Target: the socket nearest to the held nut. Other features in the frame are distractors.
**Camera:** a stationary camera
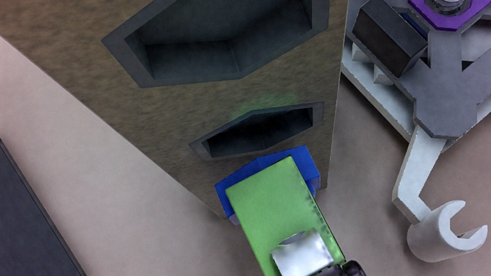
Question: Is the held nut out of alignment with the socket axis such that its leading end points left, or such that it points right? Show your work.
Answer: Leading end at [262, 171]
10 mm back along its center line: [273, 196]
If it were straight, that would be at [270, 198]
The difference has a component of 3.3 px right
At about 2.86 px/mm, that's 3.3 / 2.86 = 1.2 mm
Its tail end leans asin(1.2 / 10) = 7° that way, so its leading end points left
=> Left

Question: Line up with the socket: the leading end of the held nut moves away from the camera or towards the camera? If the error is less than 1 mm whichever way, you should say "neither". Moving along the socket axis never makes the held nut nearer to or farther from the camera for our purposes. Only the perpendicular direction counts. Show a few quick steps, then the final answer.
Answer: Leading end at [262, 171], socket at [259, 134]
Gap along the axis ≈ 12.0 mm
Pushed straight in, it lands at [252, 140]
Its miss has a component of 4.2 px away from the camera
Scale that way ≈ 0.8 px/mm
Offset = 4.2 / 0.8 = 5.2 mm
=> Towards

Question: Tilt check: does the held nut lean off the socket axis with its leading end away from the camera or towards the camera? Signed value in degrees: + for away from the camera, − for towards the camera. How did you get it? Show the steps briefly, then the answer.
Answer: Leading end at [262, 171]
10 mm back along its center line: [273, 196]
If it were straight, that would be at [270, 198]
The difference has a component of 0.1 px towards the camera
At about 0.51 px/mm, that's 0.1 / 0.51 = 0.2 mm
Its tail end leans asin(0.2 / 10) = 1° that way, so its leading end points away from the camera
=> 1
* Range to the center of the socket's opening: 19.8 cm
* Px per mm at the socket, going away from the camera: 0.8
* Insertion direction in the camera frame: [-0.28, -0.92, 0.29]
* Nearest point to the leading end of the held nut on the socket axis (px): [269, 165]
